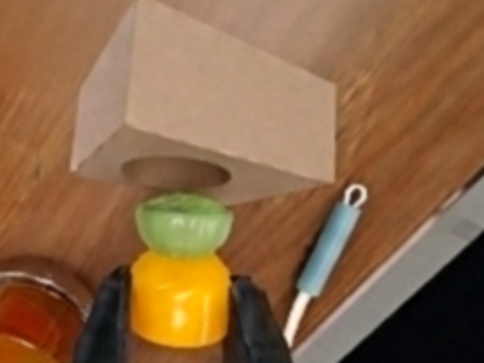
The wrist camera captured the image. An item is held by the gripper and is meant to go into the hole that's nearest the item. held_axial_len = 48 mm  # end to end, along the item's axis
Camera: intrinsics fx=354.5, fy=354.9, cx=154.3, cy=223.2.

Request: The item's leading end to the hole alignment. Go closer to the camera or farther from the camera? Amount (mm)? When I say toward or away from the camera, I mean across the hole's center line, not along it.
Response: Hard to tell from this view: probably between 2.0 mm closer and 9.0 mm farther. A closer look or another angle would help.
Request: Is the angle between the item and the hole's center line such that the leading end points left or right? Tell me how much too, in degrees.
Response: 0.0 degrees
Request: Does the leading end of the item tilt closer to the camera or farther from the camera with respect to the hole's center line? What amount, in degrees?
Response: Closer, 19.8 degrees
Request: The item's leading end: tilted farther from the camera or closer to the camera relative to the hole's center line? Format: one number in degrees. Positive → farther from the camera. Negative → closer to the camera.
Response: -19.8
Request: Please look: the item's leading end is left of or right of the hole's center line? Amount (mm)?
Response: Right, 4.7 mm
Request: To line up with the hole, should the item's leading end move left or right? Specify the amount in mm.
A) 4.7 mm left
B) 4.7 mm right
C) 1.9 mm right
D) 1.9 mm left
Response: A
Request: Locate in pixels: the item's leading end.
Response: (187, 193)
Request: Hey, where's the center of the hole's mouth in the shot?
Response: (174, 175)
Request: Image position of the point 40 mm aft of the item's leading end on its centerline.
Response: (177, 303)
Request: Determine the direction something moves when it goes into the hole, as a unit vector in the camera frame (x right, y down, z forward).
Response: [0.09, -0.99, 0.14]
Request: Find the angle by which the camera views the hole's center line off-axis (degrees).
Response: 73.8 degrees
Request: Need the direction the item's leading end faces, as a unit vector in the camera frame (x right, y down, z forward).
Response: [0.07, -0.98, -0.20]
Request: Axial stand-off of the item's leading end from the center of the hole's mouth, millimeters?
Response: 6.2 mm
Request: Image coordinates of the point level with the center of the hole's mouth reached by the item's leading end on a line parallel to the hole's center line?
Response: (188, 176)
